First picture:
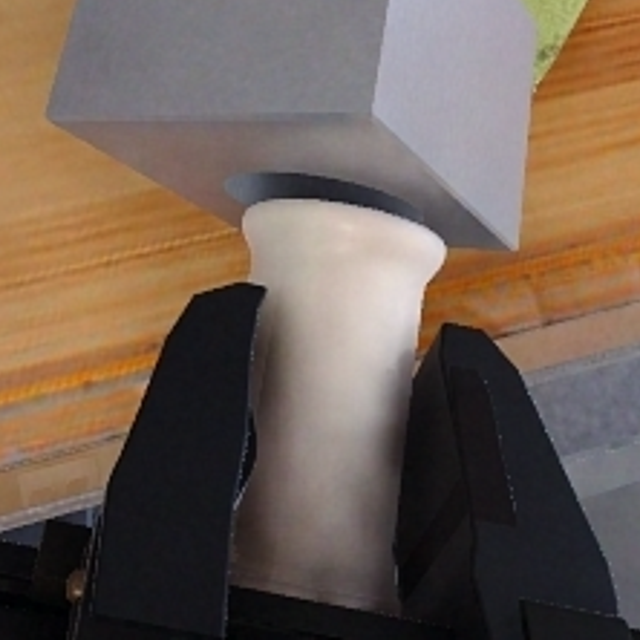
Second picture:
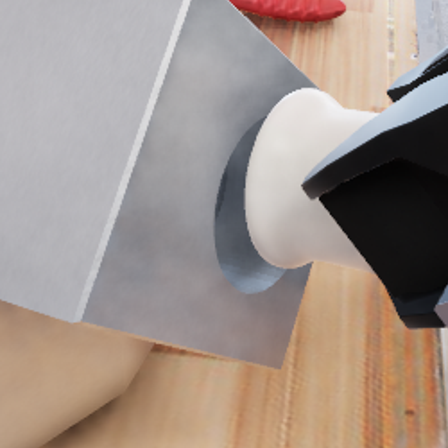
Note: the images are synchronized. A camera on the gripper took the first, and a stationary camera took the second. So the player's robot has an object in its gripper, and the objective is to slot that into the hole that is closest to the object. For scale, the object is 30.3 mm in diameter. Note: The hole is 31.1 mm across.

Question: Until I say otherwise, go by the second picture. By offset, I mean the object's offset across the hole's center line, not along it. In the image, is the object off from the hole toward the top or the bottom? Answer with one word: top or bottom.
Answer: top

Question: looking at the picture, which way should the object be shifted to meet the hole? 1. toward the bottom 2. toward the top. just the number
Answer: 1

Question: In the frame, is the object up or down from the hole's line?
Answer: It's up from the line in the frame.
